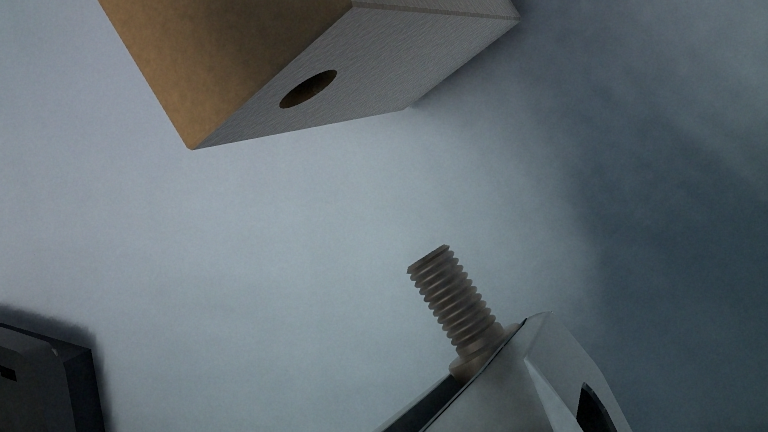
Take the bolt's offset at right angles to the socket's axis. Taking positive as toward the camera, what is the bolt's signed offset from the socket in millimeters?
-2.5 mm
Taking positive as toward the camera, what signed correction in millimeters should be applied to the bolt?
+2.5 mm
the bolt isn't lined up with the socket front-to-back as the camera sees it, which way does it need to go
forward, toward the camera
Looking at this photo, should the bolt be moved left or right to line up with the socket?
It should be moved left.
